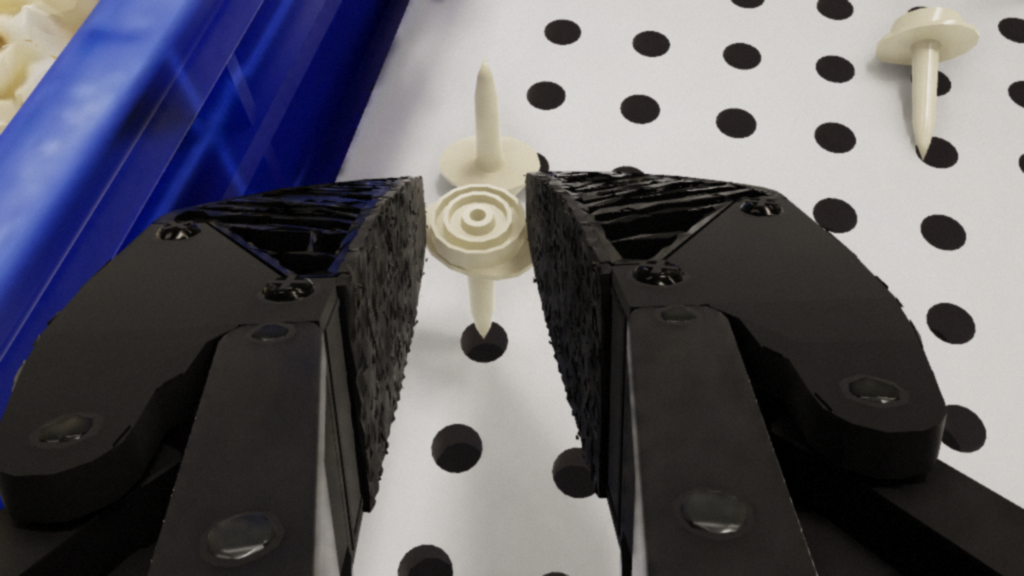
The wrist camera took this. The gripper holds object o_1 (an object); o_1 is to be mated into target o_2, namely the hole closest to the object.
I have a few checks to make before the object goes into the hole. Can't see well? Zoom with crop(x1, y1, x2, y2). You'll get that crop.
crop(380, 220, 550, 390)
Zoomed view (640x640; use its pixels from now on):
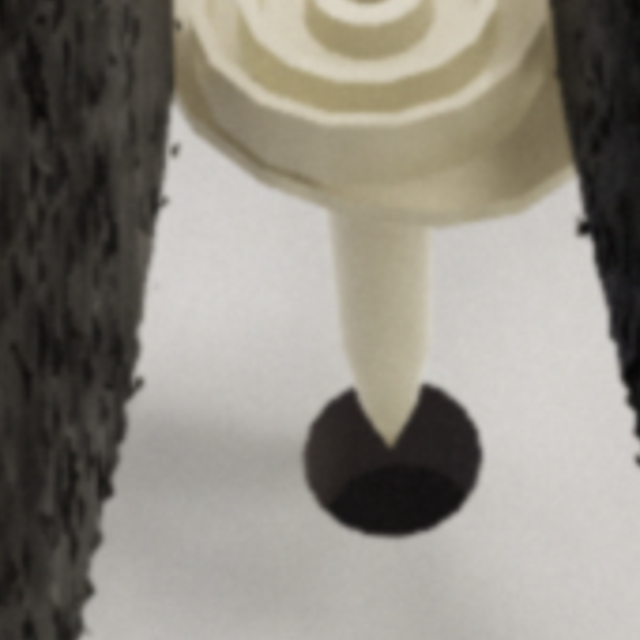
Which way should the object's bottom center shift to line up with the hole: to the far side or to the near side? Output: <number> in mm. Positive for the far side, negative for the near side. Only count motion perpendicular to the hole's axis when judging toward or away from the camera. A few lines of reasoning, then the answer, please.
Bottom at (390, 448), hole at (392, 456)
Gap along the axis ≈ 0.8 mm
Pushed straight in, it lands at (391, 455)
Its miss has a component of 1.4 px to the far side
Scale that way ≈ 15.61 px/mm
Offset = 1.4 / 15.61 = 0.1 mm
So: -0.1
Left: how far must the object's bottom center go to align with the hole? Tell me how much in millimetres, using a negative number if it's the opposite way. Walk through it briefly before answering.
Bottom at (390, 448), hole at (392, 456)
Gap along the axis ≈ 0.8 mm
Pushed straight in, it lands at (391, 455)
Its miss has a component of 1.2 px left
Scale that way ≈ 17.54 px/mm
Offset = 1.2 / 17.54 = 0.1 mm
So: -0.1
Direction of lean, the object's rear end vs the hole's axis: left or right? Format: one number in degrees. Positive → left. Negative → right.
-1
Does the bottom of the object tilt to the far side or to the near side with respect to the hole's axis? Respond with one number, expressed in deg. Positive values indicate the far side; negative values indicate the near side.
-7
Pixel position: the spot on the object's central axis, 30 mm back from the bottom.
(373, 102)
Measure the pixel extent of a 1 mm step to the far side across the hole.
15.6
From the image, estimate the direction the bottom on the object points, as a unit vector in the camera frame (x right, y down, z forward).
[0.00, 0.62, 0.79]
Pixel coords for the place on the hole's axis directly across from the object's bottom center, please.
(392, 450)
